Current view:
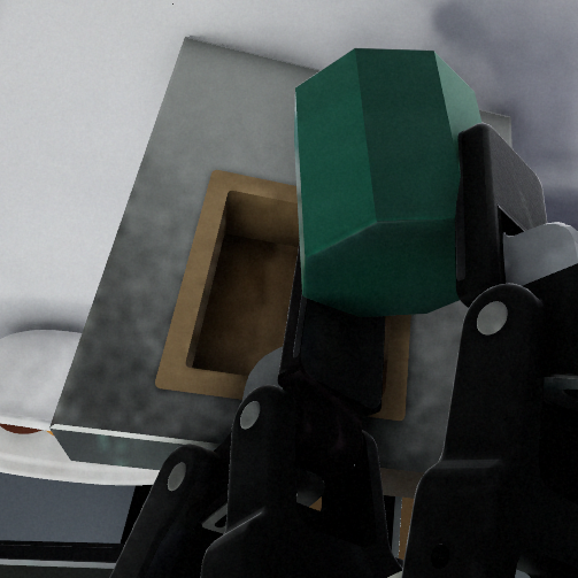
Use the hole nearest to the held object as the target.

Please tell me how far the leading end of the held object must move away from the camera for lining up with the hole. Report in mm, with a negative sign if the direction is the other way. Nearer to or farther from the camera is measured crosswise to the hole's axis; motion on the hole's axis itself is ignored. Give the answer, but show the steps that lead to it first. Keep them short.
Leading end at (381, 235), hole at (302, 287)
Gap along the axis ≈ 16.6 mm
Pushed straight in, it lands at (365, 269)
Its miss has a component of 39.6 px away from the camera
Scale that way ≈ 3.74 px/mm
Offset = 39.6 / 3.74 = 10.6 mm
=> -10.6
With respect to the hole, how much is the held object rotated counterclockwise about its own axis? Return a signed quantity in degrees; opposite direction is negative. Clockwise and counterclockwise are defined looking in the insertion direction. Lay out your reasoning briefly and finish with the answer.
Across its leading end, its midline runs from (340, 236) to (421, 234)
Matched to the hole, that would run from (340, 230) to (422, 241)
So it's rolled about 11° counterclockwise
=> +11
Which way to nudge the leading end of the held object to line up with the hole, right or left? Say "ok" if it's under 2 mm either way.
left
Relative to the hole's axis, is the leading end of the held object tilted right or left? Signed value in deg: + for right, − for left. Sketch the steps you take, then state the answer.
Leading end at (381, 235)
30 mm back along its center line: (401, 151)
If it were straight, that would be at (420, 155)
The difference has a component of 18.8 px left
At about 5.43 px/mm, that's 18.8 / 5.43 = 3.5 mm
Its rear end leans asin(3.5 / 30) = 7° that way, so its leading end points right
=> +7
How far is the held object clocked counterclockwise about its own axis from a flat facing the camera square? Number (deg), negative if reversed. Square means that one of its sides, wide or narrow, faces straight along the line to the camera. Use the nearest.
+18
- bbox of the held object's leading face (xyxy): [333, 164, 434, 319]
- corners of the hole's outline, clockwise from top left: (228, 189), (398, 223), (384, 395), (184, 366)
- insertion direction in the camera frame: [-0.28, 0.50, 0.82]
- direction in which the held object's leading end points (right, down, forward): [-0.17, 0.53, 0.83]
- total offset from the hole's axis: 16.0 mm
